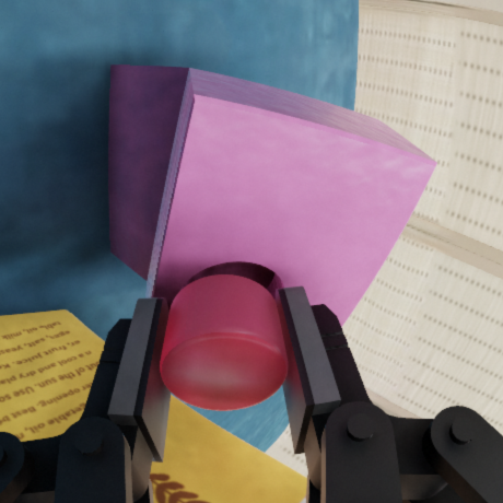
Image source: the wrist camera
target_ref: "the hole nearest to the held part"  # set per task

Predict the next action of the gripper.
Swing the held part's tail end 4° right and 9° to the far side, pivoting on its leading end. Shift the held part 2.9 mm right. Then push it straight in.
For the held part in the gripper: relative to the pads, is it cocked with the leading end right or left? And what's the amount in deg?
Right, 1°
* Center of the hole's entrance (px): [231, 303]
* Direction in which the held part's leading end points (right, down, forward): [0.06, -0.41, 0.91]
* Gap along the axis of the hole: 5.5 mm
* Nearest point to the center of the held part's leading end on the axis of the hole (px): [234, 318]
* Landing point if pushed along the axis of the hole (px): [221, 304]
